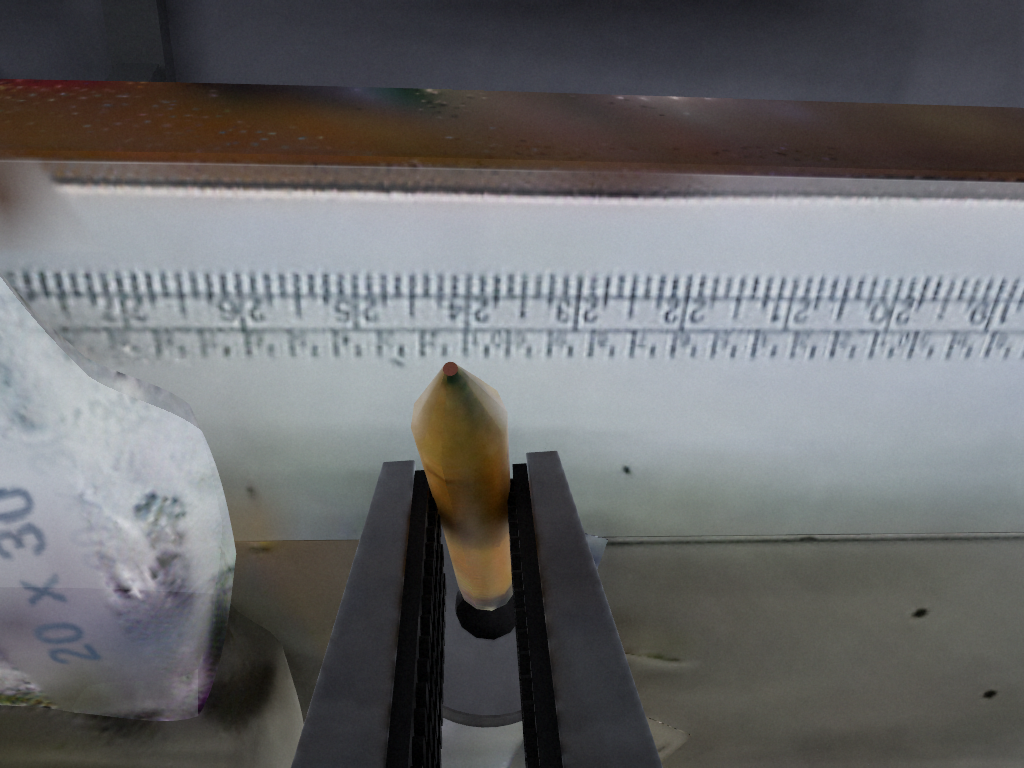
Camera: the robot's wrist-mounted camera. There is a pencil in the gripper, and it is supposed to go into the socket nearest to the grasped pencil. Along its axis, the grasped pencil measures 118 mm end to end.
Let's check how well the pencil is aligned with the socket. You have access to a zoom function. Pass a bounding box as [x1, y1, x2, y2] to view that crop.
[390, 480, 630, 720]
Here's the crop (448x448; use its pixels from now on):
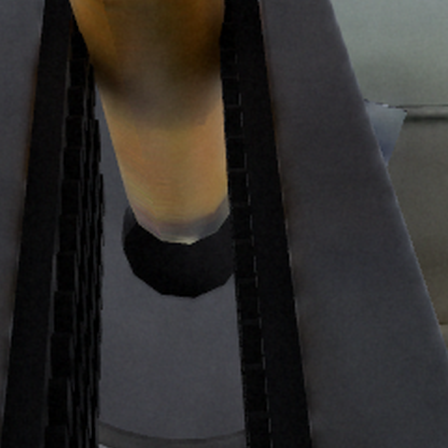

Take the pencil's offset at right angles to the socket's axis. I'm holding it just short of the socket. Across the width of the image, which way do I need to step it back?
To the right.

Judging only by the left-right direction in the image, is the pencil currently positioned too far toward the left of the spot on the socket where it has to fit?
Yes

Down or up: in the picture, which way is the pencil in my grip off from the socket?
down

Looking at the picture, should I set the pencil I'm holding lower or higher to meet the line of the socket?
higher

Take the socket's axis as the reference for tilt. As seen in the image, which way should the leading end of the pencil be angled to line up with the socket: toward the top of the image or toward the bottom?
bottom

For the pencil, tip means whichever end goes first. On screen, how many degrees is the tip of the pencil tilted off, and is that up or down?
3.7°, up

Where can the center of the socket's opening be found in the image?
(184, 233)

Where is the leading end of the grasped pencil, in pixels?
(182, 190)

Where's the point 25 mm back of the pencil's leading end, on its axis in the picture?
(174, 145)

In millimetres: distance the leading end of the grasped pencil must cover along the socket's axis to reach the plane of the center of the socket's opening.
Unclear from nearly end-on: about 28 to 54 mm. A side view would help.

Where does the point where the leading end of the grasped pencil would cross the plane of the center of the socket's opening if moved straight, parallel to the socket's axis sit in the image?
(174, 255)
